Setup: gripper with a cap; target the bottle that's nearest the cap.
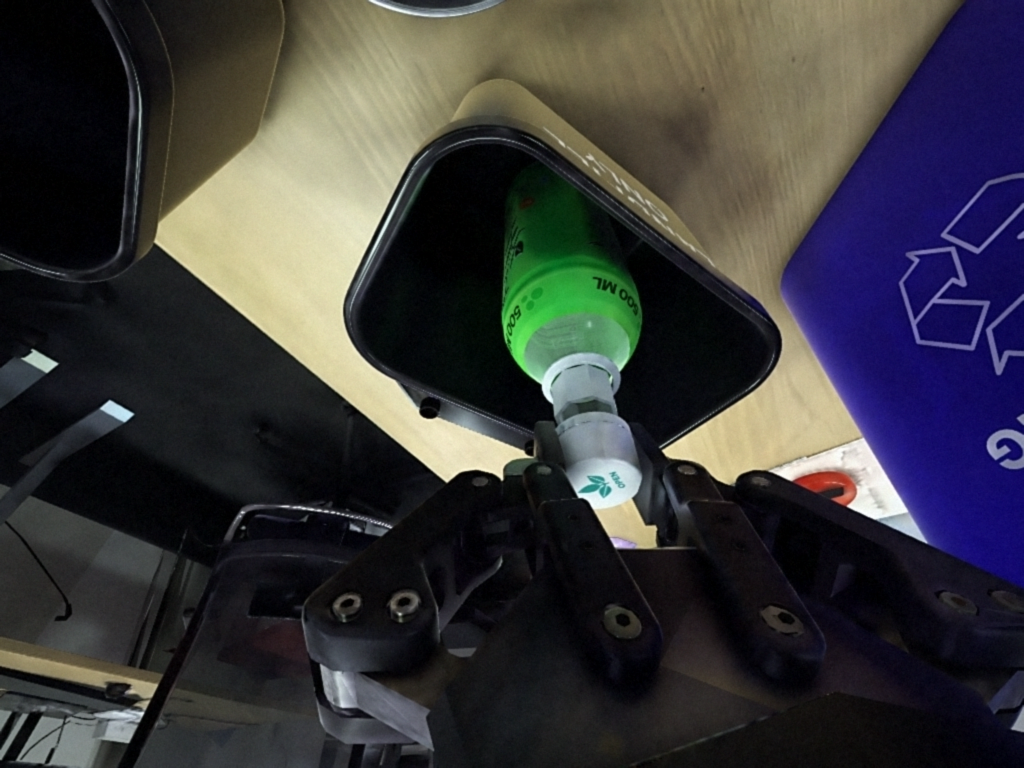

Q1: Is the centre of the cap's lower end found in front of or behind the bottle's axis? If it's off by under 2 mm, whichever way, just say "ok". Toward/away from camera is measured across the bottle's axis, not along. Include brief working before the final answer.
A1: Leading end at (590, 439), bottle at (586, 418)
Gap along the axis ≈ 7.7 mm
Pushed straight on, it lands at (587, 423)
Its miss has a component of 5.0 px away from the viewer
Scale that way ≈ 1.71 px/mm
Offset = 5.0 / 1.71 = 2.9 mm
Answer: Behind
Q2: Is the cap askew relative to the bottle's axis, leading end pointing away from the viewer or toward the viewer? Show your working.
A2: If it were straight, the cap would be seen about 52° from end-on
It's seen about 50° from end-on
Its tail end leans 52 - 50 = 2° toward the viewer, so its leading end points away from the viewer
Answer: Away
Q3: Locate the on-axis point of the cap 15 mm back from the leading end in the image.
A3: (596, 472)
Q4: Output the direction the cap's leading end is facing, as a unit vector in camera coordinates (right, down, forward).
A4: [-0.01, -0.67, 0.75]
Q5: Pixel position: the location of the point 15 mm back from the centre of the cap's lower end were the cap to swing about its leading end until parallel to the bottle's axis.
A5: (595, 473)
